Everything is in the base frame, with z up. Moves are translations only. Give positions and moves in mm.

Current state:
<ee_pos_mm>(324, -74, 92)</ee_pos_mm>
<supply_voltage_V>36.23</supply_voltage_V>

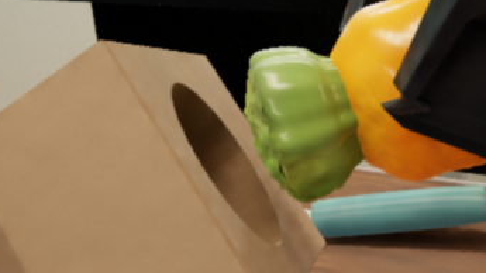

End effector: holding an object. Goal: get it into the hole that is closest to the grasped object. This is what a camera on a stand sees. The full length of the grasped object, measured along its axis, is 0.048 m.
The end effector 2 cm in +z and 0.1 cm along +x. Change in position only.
(1, 0, 20)
